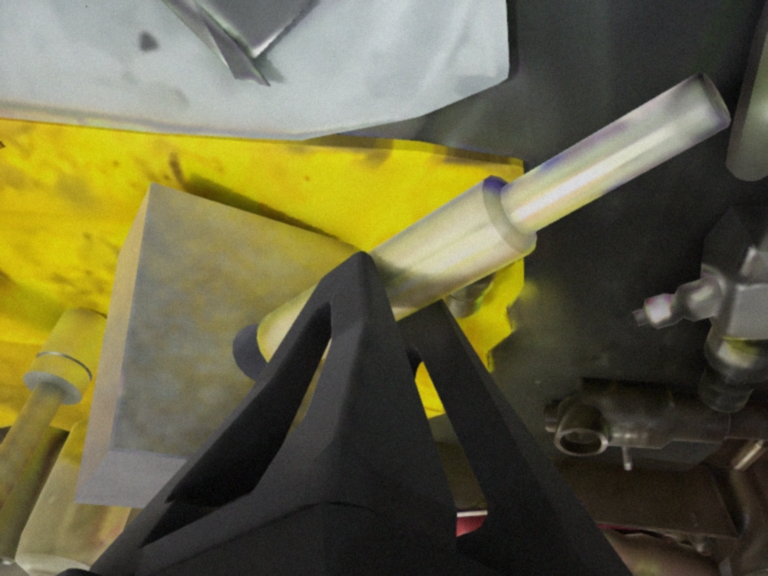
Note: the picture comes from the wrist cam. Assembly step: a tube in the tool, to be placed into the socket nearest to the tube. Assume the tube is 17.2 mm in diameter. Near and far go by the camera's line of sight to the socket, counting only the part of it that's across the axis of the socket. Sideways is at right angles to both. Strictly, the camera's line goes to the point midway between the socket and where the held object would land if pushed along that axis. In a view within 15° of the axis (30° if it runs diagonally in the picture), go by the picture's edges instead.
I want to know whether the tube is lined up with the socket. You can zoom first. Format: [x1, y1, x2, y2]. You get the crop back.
[170, 150, 450, 430]
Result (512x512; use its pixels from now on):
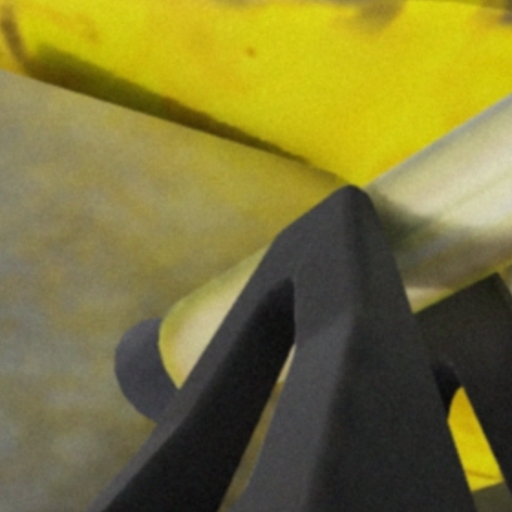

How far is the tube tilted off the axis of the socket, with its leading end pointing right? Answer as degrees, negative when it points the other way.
-13

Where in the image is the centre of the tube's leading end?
(205, 352)

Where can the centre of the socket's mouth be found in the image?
(174, 372)

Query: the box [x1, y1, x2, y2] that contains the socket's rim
[114, 317, 231, 430]

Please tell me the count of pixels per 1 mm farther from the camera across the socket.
5.3

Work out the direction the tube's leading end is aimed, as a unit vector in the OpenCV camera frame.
[-0.68, 0.38, 0.62]

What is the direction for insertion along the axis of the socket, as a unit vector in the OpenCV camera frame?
[-0.52, 0.53, 0.67]

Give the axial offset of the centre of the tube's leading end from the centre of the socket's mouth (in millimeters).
9.1

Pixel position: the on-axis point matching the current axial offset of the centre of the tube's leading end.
(199, 344)

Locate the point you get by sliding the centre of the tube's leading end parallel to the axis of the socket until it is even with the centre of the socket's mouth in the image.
(180, 381)

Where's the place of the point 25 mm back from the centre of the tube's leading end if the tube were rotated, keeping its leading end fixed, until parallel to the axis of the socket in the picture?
(284, 264)
